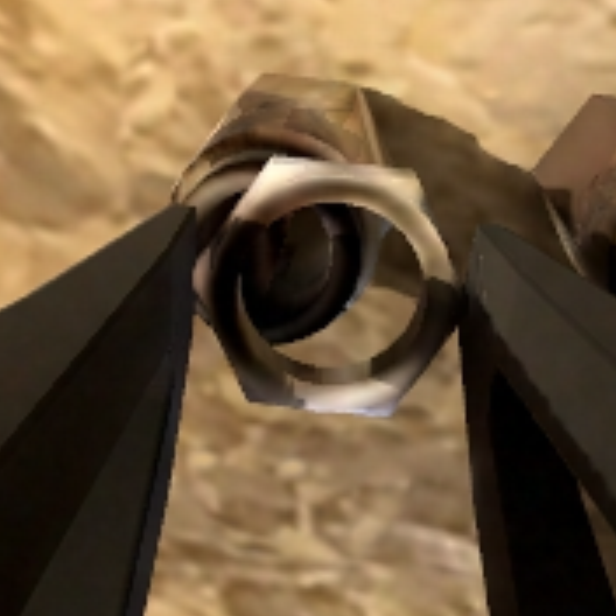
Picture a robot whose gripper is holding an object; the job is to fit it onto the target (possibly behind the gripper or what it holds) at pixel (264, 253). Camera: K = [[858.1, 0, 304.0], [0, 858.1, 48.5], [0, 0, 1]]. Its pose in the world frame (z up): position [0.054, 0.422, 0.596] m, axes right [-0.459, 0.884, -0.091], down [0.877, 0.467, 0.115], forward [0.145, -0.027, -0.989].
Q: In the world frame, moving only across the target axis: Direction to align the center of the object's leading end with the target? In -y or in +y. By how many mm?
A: -y, 7 mm
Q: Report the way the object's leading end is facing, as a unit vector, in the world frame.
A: [0.05, -0.07, -1.00]
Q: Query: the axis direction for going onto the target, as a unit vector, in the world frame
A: [0.00, 0.00, -1.00]
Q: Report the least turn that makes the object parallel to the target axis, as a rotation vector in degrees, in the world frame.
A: [4, 3, 0]
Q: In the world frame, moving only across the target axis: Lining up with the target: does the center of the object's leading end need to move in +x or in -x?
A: +x
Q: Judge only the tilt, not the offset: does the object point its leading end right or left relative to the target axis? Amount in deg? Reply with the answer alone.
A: left, 5 degrees
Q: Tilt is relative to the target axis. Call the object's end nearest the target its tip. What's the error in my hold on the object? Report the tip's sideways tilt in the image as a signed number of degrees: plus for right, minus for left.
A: -5°
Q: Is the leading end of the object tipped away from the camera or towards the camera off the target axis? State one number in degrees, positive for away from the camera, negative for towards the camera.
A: 2
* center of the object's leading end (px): (330, 280)
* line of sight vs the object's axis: 21 degrees
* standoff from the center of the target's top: 3 mm
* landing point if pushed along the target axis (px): (332, 270)
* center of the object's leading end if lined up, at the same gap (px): (260, 263)
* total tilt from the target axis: 5 degrees
